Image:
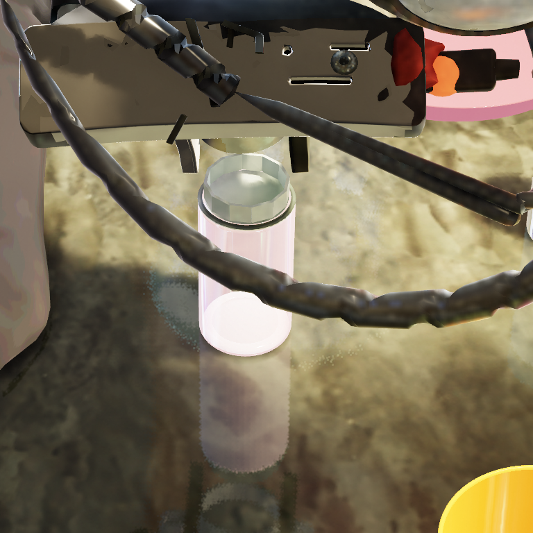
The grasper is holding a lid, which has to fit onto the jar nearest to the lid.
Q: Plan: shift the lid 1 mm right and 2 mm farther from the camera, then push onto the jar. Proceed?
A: Not yet. Swing the lid's top 5° right and 10° farther from the camera, pivoting on its leading end. Then make that move, and guide it straight on.
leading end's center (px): [243, 115]
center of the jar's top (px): [246, 179]
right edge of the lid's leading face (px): [295, 112]
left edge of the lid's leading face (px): [192, 117]
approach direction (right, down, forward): [-0.01, 0.74, 0.67]
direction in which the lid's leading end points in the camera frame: [0.07, 0.61, 0.79]
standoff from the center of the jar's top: 37 mm
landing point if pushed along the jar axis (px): [243, 182]
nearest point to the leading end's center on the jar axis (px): [247, 112]
